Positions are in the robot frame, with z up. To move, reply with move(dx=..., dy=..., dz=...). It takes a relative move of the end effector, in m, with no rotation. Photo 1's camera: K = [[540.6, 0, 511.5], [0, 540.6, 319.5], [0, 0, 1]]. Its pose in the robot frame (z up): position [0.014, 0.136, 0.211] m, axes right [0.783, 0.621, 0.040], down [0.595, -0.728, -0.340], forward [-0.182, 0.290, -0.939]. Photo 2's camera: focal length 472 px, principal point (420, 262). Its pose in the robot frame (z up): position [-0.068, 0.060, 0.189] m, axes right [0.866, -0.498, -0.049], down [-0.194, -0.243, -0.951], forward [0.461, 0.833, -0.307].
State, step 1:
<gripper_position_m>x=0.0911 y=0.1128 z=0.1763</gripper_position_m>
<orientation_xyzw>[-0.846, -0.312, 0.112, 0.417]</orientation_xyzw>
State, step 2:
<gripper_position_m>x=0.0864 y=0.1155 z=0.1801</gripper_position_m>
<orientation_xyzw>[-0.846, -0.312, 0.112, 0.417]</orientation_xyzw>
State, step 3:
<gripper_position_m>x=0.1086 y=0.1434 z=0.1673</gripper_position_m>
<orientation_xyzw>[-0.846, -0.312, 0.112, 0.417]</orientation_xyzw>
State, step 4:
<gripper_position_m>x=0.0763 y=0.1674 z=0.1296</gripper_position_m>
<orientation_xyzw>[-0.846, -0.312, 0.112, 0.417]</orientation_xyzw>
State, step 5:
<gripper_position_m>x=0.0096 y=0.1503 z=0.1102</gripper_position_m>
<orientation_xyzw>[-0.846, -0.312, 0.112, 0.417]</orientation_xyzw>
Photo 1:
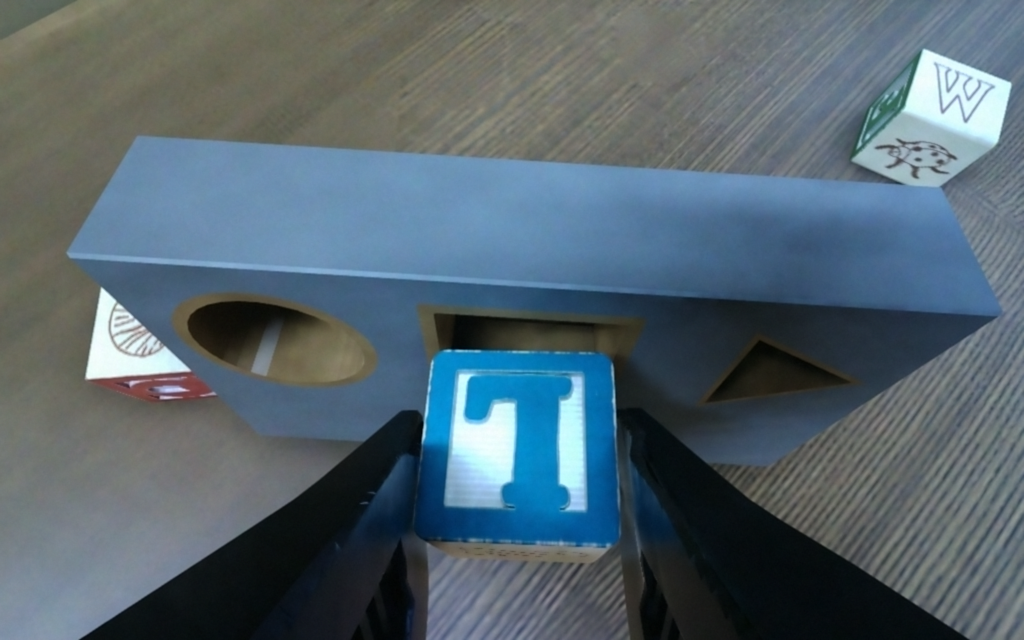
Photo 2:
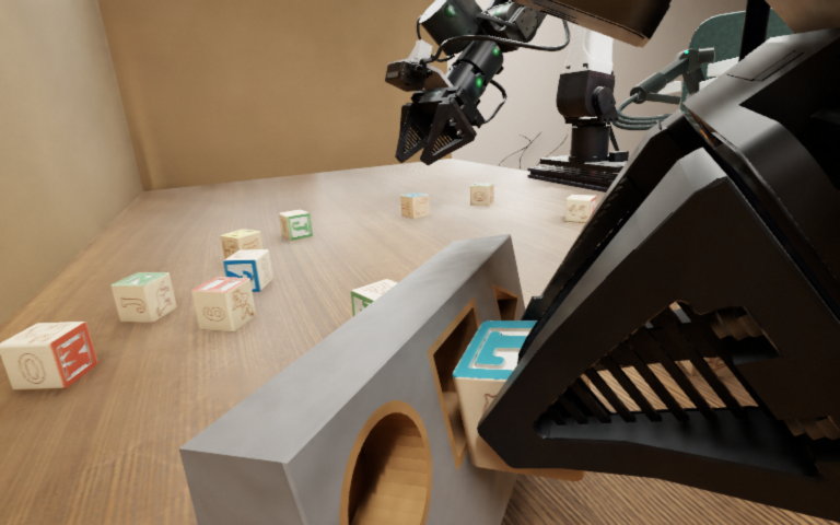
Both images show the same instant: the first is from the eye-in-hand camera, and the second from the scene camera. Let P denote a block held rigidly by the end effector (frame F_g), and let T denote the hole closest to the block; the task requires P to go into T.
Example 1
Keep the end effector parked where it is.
move(dx=0.0000, dy=0.0000, dz=0.0000)
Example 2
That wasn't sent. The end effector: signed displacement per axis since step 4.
x=-0.0667 y=-0.0171 z=-0.0194
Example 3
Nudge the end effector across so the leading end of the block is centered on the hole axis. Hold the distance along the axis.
move(dx=-0.0006, dy=0.0006, dz=0.0041)
